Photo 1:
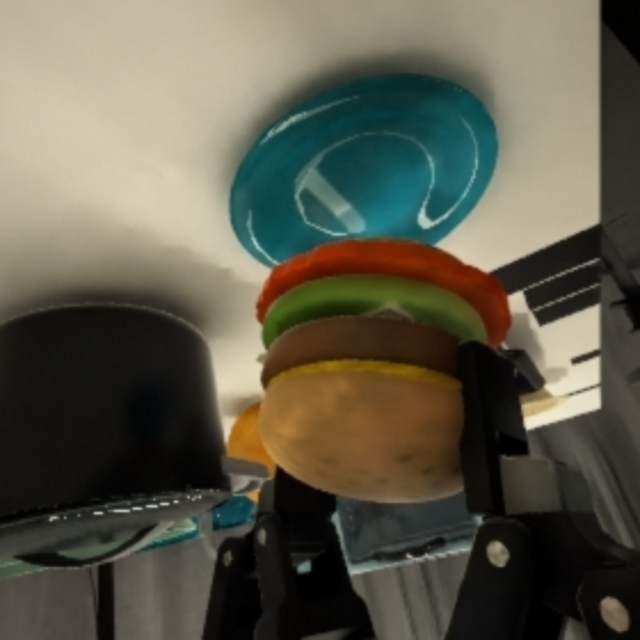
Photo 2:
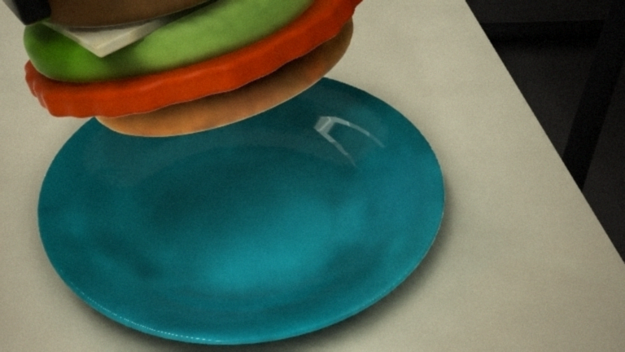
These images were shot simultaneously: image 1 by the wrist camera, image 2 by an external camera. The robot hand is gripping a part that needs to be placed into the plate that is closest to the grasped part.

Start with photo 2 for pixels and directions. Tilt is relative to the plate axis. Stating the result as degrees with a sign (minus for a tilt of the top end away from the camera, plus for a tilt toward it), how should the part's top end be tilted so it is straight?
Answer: +12°

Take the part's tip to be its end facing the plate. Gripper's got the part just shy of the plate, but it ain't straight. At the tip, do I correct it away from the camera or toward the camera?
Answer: Away

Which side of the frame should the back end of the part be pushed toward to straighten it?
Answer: Right

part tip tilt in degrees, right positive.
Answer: 17

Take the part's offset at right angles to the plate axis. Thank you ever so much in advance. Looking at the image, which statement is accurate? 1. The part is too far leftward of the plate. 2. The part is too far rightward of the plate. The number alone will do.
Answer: 1

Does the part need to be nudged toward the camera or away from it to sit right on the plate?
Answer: Away from it

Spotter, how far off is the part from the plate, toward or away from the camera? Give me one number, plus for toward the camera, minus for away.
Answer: +1 mm
